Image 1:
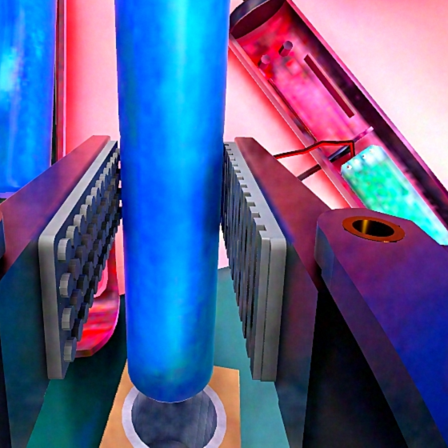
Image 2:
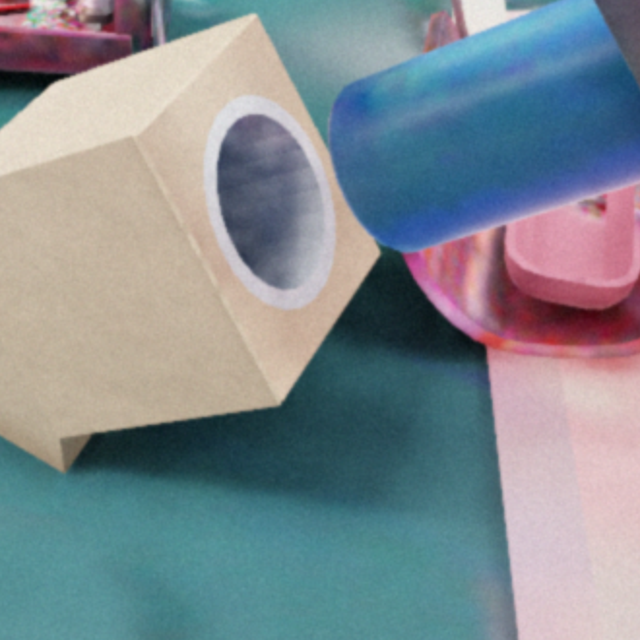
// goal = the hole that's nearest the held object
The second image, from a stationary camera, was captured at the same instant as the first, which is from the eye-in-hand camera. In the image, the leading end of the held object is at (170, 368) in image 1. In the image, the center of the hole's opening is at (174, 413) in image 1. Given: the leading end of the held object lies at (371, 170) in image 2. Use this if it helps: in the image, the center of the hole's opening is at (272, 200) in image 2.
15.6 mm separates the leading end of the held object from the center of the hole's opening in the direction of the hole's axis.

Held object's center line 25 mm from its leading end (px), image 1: (170, 296)
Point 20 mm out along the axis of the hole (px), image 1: (180, 358)
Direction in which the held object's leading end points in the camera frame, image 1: [-0.01, 0.95, 0.31]
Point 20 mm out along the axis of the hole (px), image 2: (391, 170)
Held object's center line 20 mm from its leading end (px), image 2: (501, 125)
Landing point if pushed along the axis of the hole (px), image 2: (280, 193)
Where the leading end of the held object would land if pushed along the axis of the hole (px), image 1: (166, 411)
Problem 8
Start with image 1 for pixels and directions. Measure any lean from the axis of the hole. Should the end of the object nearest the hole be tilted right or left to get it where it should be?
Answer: left
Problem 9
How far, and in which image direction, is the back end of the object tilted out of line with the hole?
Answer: 4° to the left
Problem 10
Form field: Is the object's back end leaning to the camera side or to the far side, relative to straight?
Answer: The back end leans 3° to the camera side.
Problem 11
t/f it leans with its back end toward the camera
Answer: true
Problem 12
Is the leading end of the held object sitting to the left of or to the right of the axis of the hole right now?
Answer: Left
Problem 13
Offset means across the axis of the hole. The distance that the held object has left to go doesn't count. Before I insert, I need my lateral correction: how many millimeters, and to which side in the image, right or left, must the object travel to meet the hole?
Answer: 2 mm, right
